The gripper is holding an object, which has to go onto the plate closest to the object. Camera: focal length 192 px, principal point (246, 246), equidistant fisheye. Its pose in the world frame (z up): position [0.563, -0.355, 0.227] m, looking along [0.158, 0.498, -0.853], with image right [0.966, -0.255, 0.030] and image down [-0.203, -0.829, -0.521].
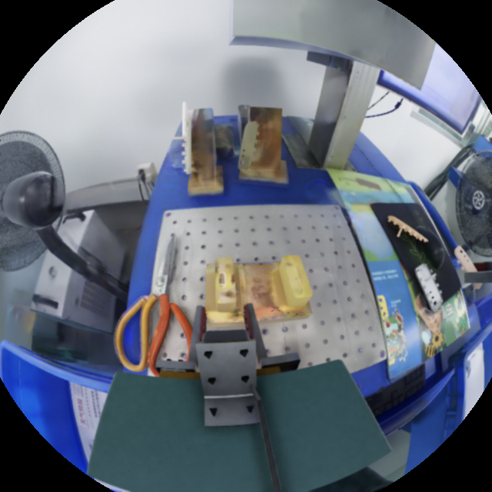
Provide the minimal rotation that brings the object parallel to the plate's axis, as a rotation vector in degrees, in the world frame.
[12, -6, 0]
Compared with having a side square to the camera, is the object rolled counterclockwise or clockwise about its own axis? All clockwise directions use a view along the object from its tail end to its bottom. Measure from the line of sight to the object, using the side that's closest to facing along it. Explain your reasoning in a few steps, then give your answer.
Across its bottom, its midline runs from (206, 296) to (301, 290)
Square to the camera, that would run from (209, 282) to (302, 303)
So it's rolled about 19° counterclockwise
So: counterclockwise
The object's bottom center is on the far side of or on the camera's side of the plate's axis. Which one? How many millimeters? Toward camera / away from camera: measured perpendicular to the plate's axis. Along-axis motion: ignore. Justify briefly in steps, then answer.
Bottom at (255, 294), plate at (268, 283)
Gap along the axis ≈ 17.6 mm
Pushed straight on, it lands at (254, 298)
Its miss has a component of 18.1 px towards the camera
Scale that way ≈ 0.76 px/mm
Offset = 18.1 / 0.76 = 23.8 mm
So: camera's side, 23.8 mm
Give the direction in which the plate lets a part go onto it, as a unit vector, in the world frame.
[0.00, 0.00, -1.00]
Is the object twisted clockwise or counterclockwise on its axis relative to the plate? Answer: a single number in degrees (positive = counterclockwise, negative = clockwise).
0
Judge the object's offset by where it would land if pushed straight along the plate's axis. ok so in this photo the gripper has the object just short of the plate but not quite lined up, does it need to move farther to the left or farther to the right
farther to the right
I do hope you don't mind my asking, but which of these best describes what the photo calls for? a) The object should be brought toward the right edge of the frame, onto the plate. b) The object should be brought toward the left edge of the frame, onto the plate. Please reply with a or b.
a
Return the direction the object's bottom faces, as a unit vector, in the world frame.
[-0.10, -0.20, -0.97]
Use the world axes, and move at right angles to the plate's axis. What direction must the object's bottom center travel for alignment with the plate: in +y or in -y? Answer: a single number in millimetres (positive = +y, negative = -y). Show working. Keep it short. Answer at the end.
Move right ≈ 9.9 mm, along [0.83, -0.56, 0.00]
Move away from the camera ≈ 23.9 mm, along [0.56, 0.83, 0.00]
y: 9.9 × -0.56 + 23.9 × 0.83 = 14.3 mm
So: 14.3
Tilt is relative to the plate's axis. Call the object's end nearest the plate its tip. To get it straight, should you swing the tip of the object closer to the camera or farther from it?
farther
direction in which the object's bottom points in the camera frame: [-0.07, 0.70, 0.71]
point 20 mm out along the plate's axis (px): (270, 277)
